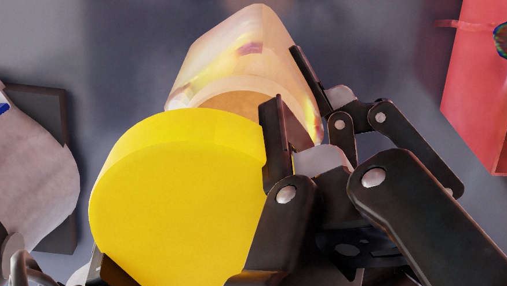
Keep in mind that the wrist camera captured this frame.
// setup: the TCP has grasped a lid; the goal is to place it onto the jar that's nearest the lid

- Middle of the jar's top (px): (242, 150)
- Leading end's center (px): (203, 196)
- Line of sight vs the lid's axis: 39°
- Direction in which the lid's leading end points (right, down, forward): [0.05, -0.57, 0.82]
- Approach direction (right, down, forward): [0.04, -0.49, 0.87]
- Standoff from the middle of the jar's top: 53.8 mm
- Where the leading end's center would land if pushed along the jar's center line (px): (218, 120)

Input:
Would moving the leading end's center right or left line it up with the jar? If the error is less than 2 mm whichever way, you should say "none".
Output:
Right

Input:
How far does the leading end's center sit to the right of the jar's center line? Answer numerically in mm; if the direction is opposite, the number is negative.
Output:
-11.2

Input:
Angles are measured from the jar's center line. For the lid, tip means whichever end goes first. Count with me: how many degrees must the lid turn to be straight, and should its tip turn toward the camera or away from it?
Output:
5 degrees, away from the camera.

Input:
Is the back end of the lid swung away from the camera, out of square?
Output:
Yes

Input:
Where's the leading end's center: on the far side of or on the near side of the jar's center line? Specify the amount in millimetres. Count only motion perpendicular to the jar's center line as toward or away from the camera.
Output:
Near side, 11.3 mm
